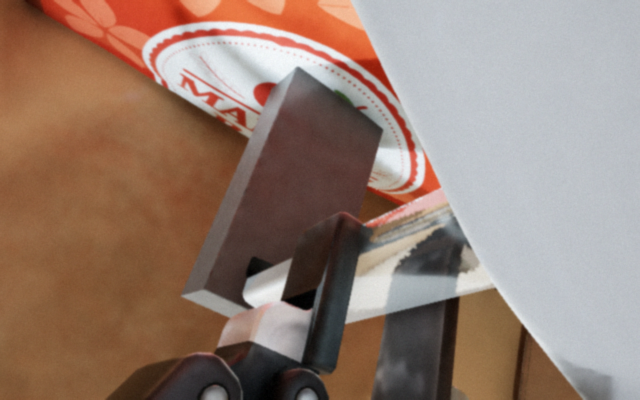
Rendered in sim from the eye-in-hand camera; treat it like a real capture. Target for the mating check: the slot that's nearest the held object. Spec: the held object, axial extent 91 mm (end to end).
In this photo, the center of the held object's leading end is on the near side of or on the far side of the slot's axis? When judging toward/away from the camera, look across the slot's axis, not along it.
near side

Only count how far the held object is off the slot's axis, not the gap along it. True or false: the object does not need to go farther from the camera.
False

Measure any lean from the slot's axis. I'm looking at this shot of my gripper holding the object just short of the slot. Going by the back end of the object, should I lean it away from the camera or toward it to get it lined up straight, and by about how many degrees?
Toward the camera, 3.9°

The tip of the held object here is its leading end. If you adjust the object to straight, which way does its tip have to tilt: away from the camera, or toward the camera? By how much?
Away from the camera, 3.9 degrees

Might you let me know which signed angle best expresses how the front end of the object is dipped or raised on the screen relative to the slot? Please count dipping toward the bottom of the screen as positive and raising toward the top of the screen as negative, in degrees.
+5.4°

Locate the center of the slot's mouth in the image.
(283, 284)

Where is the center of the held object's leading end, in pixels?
(281, 306)

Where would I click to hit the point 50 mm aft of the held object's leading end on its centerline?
(382, 272)

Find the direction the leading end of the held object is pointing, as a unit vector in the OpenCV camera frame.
[-0.58, 0.34, 0.74]

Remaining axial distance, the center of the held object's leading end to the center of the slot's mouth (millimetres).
14.5 mm

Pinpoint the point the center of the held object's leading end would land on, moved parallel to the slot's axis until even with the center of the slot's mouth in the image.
(262, 309)

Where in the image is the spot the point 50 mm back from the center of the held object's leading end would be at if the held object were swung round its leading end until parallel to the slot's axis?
(376, 292)

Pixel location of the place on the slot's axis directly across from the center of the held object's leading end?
(303, 280)
